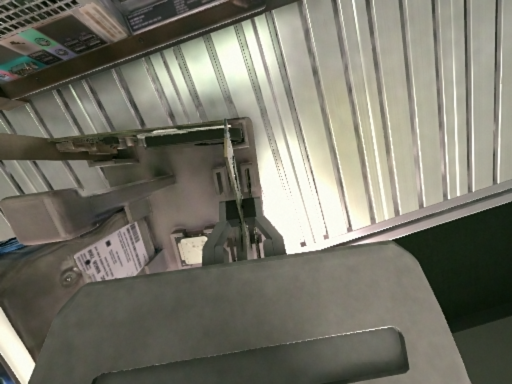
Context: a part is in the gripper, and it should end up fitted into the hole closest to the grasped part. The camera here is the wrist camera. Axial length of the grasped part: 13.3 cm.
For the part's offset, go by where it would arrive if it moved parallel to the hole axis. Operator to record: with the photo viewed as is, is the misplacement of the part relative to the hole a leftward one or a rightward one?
Rightward

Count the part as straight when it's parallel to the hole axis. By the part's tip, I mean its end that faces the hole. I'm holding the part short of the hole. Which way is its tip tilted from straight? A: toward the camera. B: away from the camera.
B

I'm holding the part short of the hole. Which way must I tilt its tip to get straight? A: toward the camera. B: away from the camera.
A

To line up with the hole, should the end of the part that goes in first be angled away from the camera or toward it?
toward
